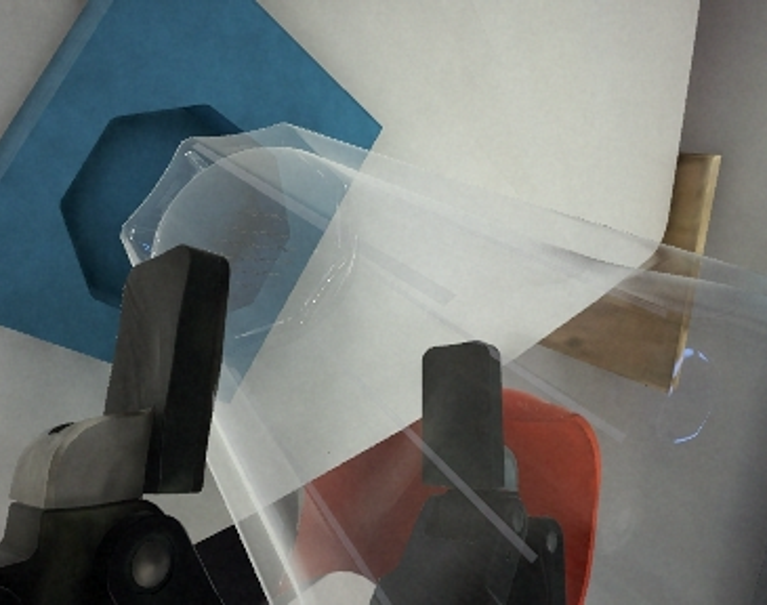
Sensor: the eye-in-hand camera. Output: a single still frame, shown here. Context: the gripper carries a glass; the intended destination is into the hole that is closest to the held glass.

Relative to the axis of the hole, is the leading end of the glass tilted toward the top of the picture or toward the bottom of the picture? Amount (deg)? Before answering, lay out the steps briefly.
Leading end at [251, 245]
50 mm back along its center line: [346, 330]
If it were straight, that would be at [356, 287]
The difference has a component of 43.8 px toward the bottom of the picture
At about 4.55 px/mm, that's 43.8 / 4.55 = 9.6 mm
Its rear end leans asin(9.6 / 50) = 11° that way, so its leading end points toward the top of the picture
Final answer: up, 11°
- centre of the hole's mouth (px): [190, 222]
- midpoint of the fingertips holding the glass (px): [354, 272]
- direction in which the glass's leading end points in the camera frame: [-0.59, -0.45, 0.67]
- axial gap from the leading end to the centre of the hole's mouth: 45.2 mm
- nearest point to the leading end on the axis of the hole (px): [251, 246]
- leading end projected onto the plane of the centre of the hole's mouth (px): [190, 220]
